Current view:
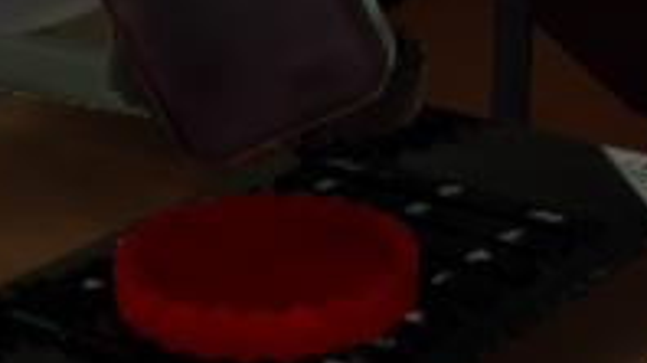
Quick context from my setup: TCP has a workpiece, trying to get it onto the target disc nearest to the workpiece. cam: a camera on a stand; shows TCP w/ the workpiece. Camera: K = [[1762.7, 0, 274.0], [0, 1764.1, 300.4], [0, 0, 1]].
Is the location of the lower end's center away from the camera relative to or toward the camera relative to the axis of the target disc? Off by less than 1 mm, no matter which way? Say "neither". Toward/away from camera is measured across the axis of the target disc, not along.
neither
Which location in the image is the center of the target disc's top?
(265, 244)
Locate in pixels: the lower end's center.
(263, 92)
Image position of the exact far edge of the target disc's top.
(264, 188)
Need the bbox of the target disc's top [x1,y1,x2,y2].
[113, 188, 416, 309]
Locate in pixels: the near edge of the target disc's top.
(267, 310)
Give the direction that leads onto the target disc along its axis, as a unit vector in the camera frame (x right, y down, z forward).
[0.02, 0.90, 0.43]
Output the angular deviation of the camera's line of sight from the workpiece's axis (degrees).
71°
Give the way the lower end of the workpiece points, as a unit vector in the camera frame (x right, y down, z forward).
[-0.10, 0.90, 0.43]
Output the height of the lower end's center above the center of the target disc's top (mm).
17.2 mm
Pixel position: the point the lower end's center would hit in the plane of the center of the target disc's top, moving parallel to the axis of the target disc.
(267, 243)
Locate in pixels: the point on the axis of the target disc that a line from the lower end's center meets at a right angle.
(261, 93)
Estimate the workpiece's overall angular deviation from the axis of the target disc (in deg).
7°
